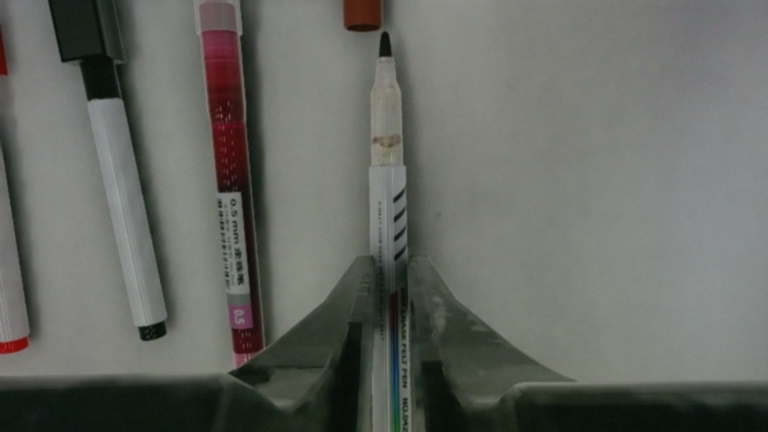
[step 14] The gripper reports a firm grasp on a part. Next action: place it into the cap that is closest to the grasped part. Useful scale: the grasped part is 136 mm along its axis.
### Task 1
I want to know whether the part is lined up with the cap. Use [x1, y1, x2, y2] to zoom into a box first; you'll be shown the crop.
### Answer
[310, 0, 490, 180]
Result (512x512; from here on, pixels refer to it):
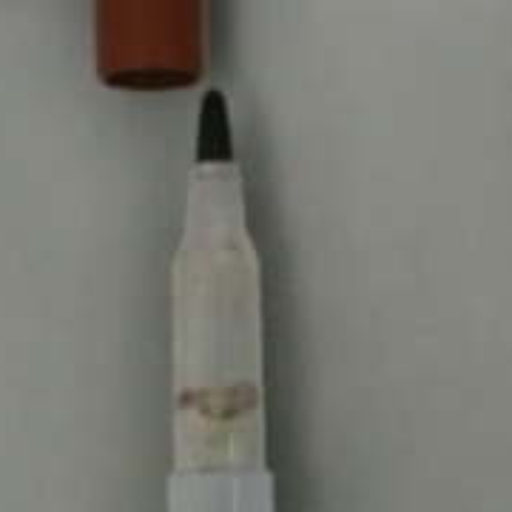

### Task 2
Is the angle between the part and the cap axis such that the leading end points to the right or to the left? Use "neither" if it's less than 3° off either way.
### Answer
neither
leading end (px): [213, 89]
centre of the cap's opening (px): [151, 80]
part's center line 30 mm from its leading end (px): [218, 405]
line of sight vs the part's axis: 75°
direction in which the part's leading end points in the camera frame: [-0.02, -1.00, -0.07]
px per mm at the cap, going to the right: 10.3
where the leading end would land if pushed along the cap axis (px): [213, 72]
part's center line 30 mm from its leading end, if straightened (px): [219, 406]
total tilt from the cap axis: 4°
